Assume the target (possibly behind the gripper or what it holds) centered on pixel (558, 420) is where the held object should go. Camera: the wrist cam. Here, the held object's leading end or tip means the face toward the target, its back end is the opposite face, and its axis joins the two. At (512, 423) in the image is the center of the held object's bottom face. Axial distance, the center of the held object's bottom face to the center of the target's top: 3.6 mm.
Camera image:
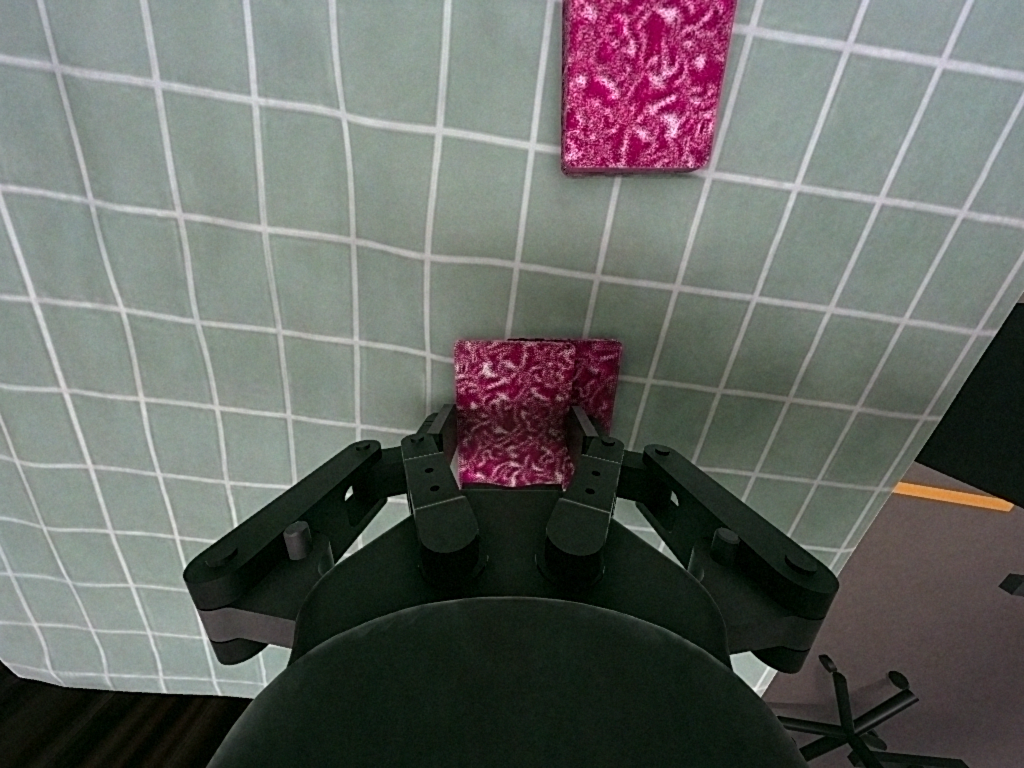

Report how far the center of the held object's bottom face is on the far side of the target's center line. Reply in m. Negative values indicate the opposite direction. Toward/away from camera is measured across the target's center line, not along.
-0.0045
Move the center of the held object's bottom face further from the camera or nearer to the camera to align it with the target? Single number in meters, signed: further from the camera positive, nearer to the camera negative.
0.0045
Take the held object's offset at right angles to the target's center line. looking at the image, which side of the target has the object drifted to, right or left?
left
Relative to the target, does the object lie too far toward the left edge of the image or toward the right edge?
It lies too far toward the left edge.
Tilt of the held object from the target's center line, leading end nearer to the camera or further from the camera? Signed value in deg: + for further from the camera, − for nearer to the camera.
1.0
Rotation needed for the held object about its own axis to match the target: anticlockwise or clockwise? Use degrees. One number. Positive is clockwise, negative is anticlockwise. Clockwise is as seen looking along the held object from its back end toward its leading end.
0.1
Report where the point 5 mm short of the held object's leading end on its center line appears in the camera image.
(512, 427)
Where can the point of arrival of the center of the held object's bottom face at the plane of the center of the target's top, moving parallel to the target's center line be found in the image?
(512, 420)
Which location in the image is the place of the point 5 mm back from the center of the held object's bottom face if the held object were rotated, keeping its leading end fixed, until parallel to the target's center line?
(512, 427)
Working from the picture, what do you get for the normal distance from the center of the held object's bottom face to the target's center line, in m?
0.0250 m
